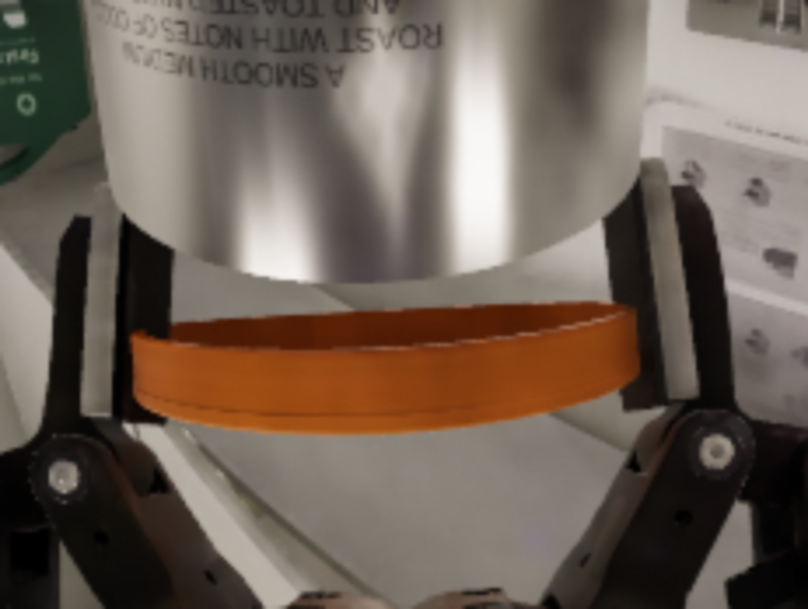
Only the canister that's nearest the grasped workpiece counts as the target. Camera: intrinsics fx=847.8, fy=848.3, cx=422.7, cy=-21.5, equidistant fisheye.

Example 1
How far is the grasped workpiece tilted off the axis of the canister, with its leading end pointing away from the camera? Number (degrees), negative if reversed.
31
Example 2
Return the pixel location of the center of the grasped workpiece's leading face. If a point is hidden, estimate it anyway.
(383, 324)
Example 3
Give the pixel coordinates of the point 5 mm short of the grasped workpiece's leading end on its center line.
(385, 355)
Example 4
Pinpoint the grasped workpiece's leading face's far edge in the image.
(383, 309)
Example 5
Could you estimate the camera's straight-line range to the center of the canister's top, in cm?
11.7 cm
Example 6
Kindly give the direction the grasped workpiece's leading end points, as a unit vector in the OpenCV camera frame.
[-0.06, -0.94, 0.32]
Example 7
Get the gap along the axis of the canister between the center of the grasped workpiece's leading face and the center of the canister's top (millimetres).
31.1 mm
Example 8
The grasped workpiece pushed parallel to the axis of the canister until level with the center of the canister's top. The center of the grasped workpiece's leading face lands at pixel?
(374, 139)
